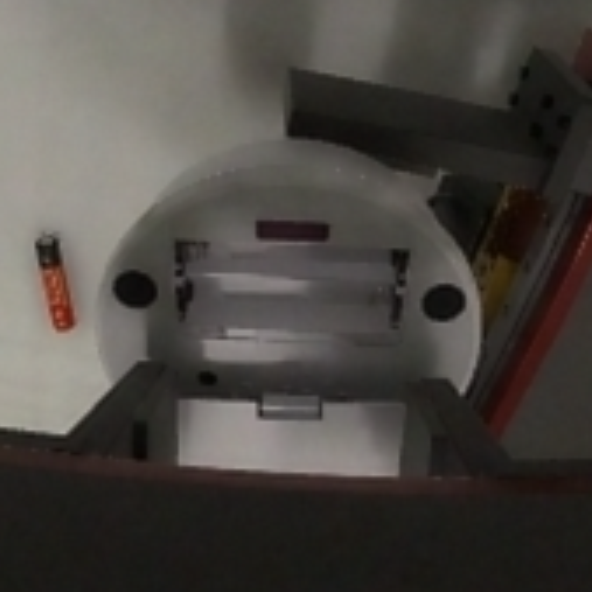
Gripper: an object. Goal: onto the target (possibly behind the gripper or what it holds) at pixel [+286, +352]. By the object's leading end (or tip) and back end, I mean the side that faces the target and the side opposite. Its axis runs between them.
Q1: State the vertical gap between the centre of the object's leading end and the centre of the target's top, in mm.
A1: 5
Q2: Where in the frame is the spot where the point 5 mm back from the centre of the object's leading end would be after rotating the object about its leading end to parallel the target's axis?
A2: (290, 413)
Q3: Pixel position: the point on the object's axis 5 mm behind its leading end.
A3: (290, 410)
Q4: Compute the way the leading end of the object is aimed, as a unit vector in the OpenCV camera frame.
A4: [0.02, -0.31, 0.95]
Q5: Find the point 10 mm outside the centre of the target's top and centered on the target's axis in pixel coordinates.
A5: (284, 382)
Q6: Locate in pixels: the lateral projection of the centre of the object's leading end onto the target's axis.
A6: (285, 366)
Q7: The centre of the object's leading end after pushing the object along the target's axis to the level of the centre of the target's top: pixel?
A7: (291, 384)
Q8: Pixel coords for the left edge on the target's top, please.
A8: (94, 340)
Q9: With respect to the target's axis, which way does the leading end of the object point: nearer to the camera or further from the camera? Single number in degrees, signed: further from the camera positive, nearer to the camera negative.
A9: 12
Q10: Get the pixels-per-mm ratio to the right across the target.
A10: 4.6
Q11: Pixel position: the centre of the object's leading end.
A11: (291, 398)
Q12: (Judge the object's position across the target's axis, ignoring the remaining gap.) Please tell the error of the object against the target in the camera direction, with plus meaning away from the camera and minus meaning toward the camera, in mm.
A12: +9 mm
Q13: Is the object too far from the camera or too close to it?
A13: Too far from the camera, by 9 mm.
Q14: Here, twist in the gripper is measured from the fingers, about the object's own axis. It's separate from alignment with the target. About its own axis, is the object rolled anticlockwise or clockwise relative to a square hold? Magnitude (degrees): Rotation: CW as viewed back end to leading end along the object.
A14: 3 deg anticlockwise
